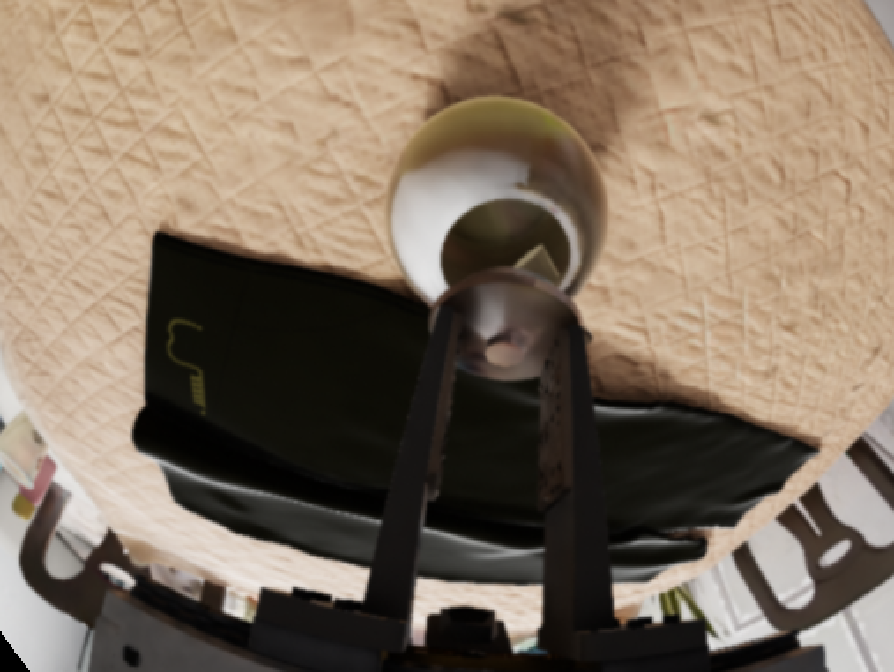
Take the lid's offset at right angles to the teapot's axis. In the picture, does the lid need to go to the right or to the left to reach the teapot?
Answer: It needs to go to the right.

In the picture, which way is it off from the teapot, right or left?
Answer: left

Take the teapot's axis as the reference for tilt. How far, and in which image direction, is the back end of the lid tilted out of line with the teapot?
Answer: 10° to the left

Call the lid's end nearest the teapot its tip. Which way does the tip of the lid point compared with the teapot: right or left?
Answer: Right

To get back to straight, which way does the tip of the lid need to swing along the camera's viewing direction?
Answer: Away from the camera

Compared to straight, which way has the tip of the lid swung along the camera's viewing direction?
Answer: Toward the camera

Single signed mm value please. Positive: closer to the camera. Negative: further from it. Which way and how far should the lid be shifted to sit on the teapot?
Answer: 14.6

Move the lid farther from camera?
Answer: No
